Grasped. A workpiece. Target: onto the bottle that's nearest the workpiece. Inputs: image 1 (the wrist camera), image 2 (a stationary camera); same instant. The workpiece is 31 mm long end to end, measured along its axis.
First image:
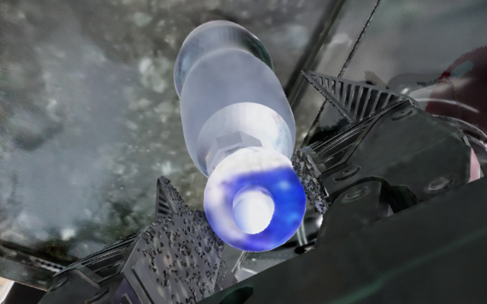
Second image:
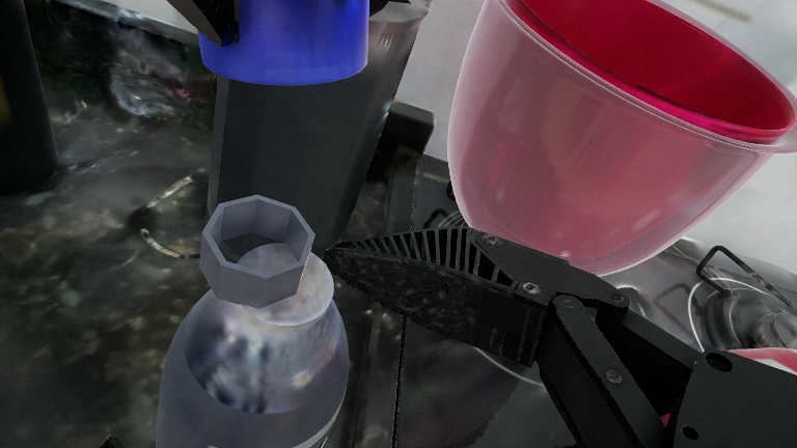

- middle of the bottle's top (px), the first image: (239, 171)
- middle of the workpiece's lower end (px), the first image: (256, 193)
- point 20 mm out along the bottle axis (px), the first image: (245, 195)
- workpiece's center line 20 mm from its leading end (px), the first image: (253, 206)
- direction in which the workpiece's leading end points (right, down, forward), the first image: [0.06, -0.11, 0.99]
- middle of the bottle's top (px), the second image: (261, 233)
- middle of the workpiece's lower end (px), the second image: (287, 60)
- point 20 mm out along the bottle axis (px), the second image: (274, 168)
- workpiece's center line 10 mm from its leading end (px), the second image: (283, 2)
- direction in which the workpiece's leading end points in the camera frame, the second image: [-0.06, 0.83, 0.55]
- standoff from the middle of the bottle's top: 38.0 mm
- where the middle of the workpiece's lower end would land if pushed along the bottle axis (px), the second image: (260, 201)
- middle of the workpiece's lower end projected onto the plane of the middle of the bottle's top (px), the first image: (243, 147)
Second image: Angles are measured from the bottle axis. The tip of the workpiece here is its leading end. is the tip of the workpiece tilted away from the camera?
no
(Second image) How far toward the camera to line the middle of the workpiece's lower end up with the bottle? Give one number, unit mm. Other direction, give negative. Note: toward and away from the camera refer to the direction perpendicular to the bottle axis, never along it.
9.9
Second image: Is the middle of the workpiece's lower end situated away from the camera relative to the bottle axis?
yes
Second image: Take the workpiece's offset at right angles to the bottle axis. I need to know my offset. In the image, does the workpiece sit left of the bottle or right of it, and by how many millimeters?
Left of it, 1.5 mm
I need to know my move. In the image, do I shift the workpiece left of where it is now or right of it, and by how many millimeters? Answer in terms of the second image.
Right of it, 1.5 mm
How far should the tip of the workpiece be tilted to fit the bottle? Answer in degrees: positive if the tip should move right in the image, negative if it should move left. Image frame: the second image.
-14°
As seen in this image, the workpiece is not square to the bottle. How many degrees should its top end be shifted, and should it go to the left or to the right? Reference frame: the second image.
14 degrees, to the right
